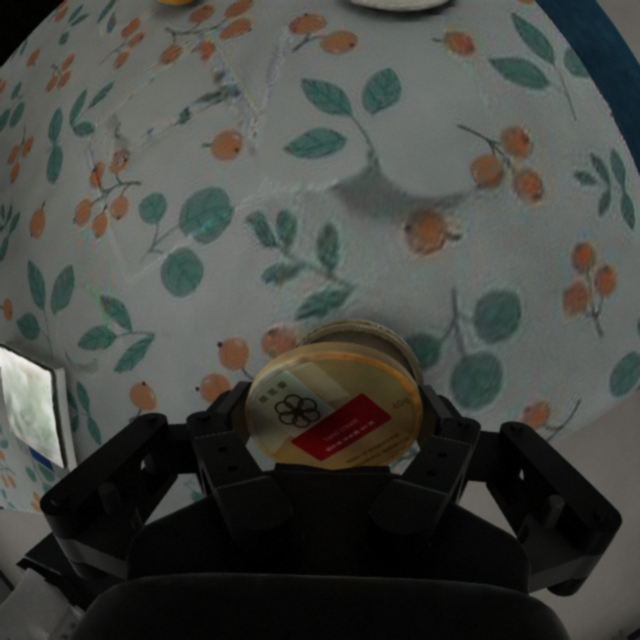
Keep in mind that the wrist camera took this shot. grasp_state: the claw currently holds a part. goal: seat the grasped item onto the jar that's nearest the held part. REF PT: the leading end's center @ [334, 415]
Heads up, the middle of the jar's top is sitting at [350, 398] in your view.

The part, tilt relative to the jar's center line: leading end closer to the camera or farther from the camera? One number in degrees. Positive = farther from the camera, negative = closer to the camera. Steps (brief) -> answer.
Leading end at [334, 415]
10 mm back along its center line: [333, 432]
If it were straight, that would be at [331, 425]
The difference has a component of 7.1 px farther from the camera
At about 2.18 px/mm, that's 7.1 / 2.18 = 3.3 mm
Its rear end leans asin(3.3 / 10) = 19° that way, so its leading end points closer to the camera
=> -19
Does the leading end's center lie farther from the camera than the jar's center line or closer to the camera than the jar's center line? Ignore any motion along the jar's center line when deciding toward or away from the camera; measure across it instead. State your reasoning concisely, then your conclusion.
Leading end at [334, 415], jar at [350, 398]
Gap along the axis ≈ 19.8 mm
Pushed straight on, it lands at [337, 399]
Its miss has a component of 2.5 px farther from the camera
Scale that way ≈ 1.91 px/mm
Offset = 2.5 / 1.91 = 1.3 mm
=> Farther
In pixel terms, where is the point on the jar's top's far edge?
[340, 460]
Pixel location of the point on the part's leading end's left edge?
[248, 406]
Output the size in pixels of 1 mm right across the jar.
2.1
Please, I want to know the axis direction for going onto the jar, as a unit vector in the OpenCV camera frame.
[0.13, -0.13, 0.98]
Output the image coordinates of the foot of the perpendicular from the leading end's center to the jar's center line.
[349, 415]
